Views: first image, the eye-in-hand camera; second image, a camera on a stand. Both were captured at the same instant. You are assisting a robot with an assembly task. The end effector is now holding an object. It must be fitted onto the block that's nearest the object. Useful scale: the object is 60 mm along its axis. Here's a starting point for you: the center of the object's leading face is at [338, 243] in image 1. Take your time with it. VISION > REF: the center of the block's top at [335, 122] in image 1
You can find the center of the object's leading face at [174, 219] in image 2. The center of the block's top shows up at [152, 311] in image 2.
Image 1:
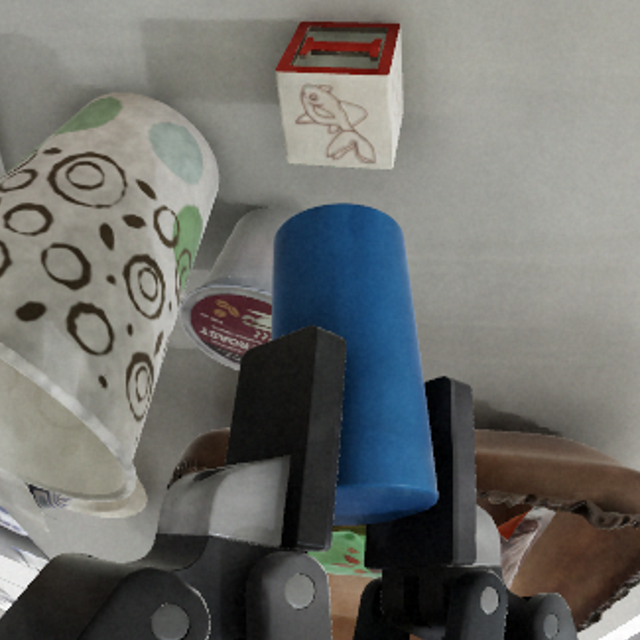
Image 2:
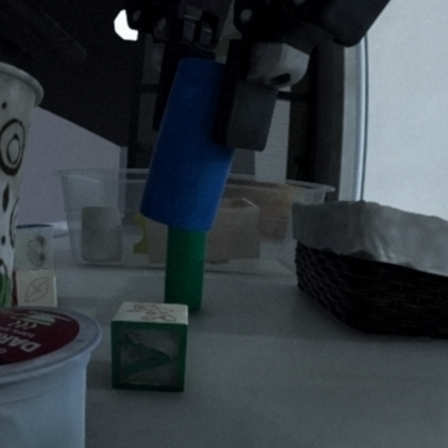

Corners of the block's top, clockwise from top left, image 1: [273, 71], [389, 75], [392, 170], [286, 164]
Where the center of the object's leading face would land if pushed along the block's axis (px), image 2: [170, 316]
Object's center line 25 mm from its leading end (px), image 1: [344, 341]
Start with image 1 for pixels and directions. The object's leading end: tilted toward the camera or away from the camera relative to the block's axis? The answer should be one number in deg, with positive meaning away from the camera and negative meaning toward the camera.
-5
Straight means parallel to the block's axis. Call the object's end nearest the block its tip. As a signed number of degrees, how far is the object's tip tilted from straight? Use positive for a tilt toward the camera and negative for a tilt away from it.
+5°
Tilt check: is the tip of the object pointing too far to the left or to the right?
left
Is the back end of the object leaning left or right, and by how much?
Right, 14°
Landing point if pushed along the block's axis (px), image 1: [365, 141]
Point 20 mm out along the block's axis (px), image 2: [153, 264]
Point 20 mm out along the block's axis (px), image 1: [319, 169]
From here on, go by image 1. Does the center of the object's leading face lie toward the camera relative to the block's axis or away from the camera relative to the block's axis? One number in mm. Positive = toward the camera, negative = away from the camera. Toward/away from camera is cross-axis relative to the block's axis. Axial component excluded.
-3.4
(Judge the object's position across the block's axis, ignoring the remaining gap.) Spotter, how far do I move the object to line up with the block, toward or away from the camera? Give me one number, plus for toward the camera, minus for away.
+3.4 mm
